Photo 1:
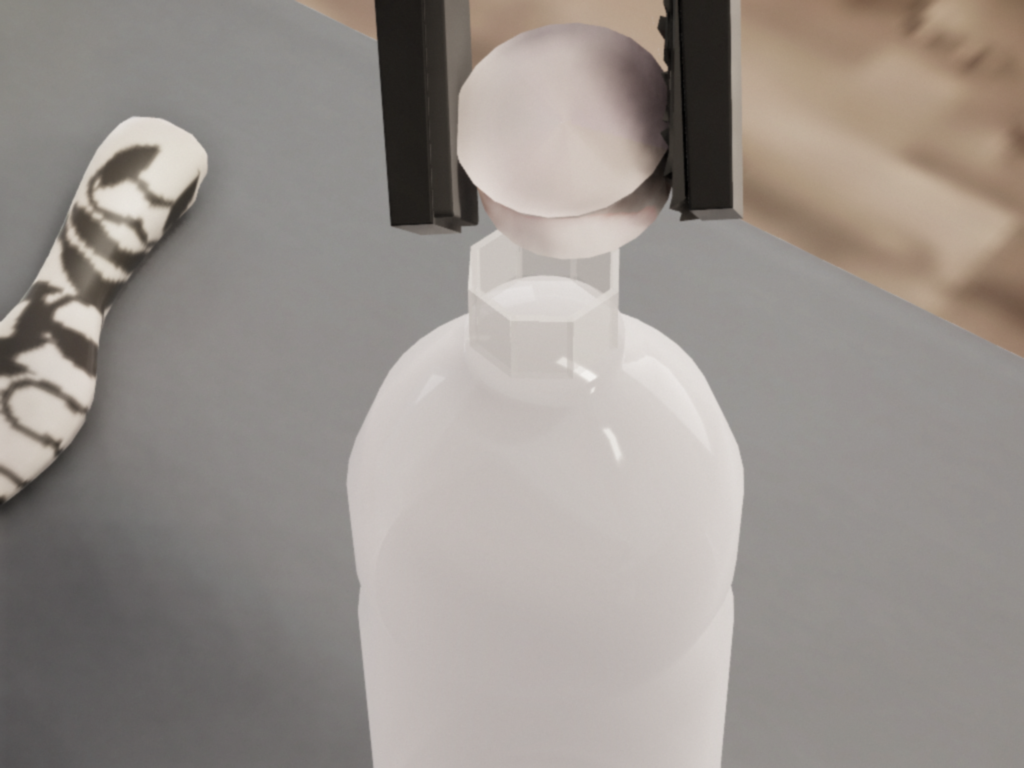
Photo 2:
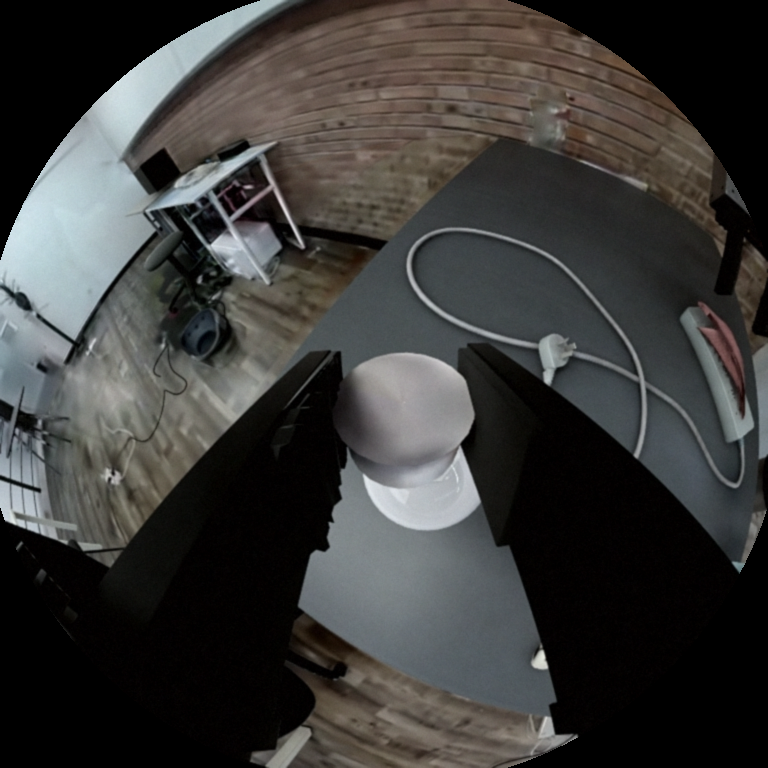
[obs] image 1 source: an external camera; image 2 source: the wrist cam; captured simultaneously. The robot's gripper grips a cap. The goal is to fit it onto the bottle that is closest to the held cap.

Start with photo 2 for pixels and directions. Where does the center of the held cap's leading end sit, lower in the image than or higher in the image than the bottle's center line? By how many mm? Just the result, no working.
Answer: Lower, 1 mm
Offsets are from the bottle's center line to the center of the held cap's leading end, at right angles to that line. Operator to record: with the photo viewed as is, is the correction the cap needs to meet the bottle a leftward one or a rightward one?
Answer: Rightward
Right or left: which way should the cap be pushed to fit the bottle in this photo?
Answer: It should be pushed to the right.
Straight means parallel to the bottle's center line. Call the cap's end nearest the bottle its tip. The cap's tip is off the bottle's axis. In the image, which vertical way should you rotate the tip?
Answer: Up
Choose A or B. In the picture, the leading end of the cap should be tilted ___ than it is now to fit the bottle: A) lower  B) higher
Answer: B
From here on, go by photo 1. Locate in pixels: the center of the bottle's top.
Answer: [544, 269]
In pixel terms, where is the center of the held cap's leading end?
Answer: [576, 171]
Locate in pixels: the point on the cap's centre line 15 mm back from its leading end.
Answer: [564, 123]
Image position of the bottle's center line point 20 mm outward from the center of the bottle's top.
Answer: [543, 178]
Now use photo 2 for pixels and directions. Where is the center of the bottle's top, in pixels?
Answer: [424, 447]
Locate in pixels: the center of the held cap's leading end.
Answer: [403, 437]
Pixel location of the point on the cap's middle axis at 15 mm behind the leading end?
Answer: [403, 404]
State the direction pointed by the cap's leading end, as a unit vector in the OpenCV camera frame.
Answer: [0.06, 0.68, 0.73]
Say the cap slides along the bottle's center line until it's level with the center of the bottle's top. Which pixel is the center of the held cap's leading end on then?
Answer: [409, 450]
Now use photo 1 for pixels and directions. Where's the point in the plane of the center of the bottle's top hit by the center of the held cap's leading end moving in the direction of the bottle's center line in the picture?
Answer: [575, 268]
